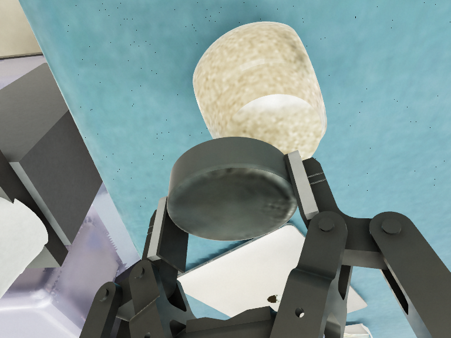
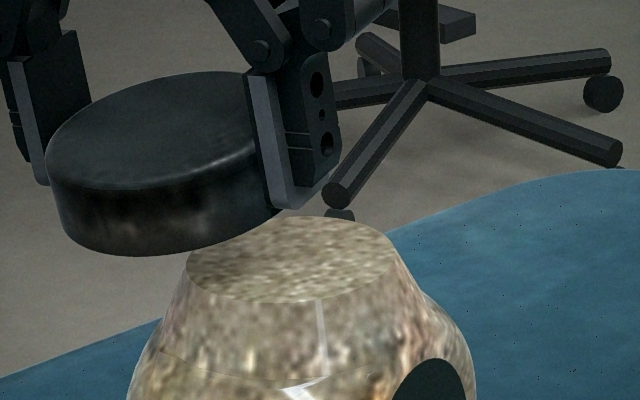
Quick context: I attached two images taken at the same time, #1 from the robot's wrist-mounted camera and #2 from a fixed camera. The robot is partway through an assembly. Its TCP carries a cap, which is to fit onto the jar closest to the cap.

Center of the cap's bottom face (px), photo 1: (231, 181)
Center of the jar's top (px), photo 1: (272, 140)
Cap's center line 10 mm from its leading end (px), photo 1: (232, 196)
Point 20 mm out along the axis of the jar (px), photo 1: (279, 162)
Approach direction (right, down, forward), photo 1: [-0.04, -0.63, 0.78]
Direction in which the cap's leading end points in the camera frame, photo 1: [-0.05, -0.74, 0.67]
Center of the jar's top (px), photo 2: (290, 257)
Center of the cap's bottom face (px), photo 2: (184, 191)
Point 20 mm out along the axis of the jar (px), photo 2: (284, 185)
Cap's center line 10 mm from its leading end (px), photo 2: (175, 157)
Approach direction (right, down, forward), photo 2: [0.06, 0.92, 0.38]
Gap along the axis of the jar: 15.9 mm
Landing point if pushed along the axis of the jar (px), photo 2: (189, 247)
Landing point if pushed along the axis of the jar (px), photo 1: (229, 164)
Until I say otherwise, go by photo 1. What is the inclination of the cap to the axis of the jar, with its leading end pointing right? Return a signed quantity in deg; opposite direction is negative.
1.1
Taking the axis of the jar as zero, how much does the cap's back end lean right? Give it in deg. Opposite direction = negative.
-1.1
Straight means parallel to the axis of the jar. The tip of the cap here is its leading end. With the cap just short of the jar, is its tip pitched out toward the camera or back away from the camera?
Out toward the camera
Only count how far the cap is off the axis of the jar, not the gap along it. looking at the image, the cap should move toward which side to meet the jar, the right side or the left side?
the right side
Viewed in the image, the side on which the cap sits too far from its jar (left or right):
Left
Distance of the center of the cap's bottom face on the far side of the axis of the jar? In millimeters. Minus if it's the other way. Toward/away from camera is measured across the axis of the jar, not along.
10.6
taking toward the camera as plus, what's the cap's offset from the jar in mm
-10.6 mm
